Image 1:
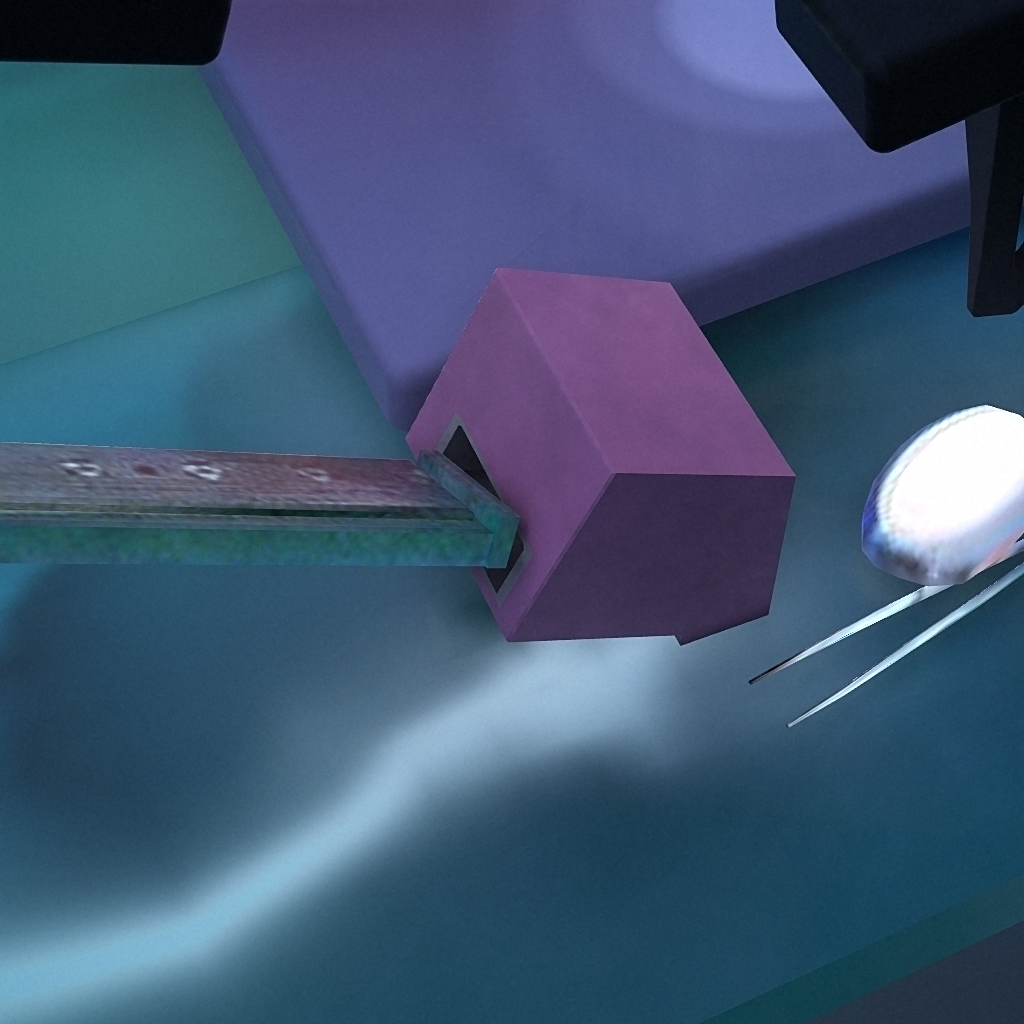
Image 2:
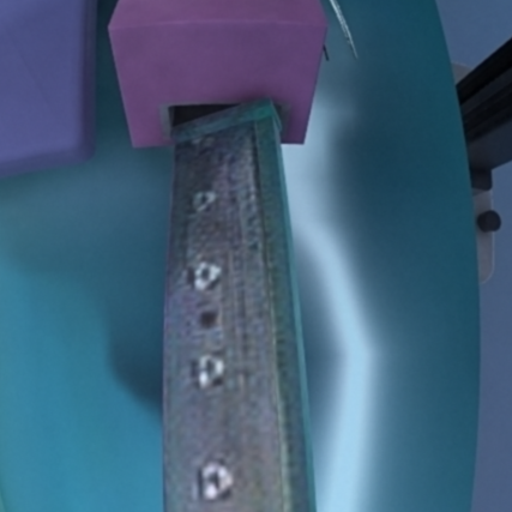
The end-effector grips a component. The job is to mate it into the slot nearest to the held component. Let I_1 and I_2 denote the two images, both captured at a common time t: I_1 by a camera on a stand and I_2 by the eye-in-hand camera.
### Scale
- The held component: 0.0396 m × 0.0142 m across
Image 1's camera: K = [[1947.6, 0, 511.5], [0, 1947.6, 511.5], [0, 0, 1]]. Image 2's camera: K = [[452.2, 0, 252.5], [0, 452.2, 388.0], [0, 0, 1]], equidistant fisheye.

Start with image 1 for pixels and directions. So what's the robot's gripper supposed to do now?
Twist the component 22 deg clockwise, as seen from its tail end. Then push it straight in.
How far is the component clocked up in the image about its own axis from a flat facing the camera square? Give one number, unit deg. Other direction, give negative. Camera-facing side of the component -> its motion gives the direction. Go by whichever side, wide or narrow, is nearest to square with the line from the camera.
-24
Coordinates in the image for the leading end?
[471, 506]
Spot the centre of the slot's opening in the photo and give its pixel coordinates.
[477, 507]
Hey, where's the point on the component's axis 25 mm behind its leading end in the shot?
[384, 504]
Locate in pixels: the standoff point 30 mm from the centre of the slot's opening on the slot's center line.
[372, 506]
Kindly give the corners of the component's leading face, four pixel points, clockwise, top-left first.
[438, 448], [521, 514], [505, 568], [424, 499]
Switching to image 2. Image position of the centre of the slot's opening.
[224, 120]
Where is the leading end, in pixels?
[225, 123]
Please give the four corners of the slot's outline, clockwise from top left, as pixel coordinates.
[167, 105], [281, 104], [277, 135], [171, 137]
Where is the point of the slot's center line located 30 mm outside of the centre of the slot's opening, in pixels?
[225, 174]
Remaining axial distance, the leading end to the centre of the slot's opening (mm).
2.1 mm
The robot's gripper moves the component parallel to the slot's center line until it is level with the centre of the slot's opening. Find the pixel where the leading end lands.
[225, 119]
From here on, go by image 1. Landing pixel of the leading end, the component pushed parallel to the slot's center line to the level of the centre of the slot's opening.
[478, 506]
